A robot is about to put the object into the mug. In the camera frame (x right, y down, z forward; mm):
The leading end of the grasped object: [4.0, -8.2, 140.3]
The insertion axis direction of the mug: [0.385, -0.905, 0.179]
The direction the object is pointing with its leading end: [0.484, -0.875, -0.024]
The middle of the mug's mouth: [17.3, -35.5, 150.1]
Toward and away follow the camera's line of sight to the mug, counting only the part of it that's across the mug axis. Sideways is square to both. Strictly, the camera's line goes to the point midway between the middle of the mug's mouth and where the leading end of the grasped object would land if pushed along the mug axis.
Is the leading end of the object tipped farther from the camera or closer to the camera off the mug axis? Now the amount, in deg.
12° closer

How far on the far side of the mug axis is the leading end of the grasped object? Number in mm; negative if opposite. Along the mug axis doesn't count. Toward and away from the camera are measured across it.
-4.2

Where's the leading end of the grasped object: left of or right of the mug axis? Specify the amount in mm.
1.5 mm left

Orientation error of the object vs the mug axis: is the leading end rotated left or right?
right
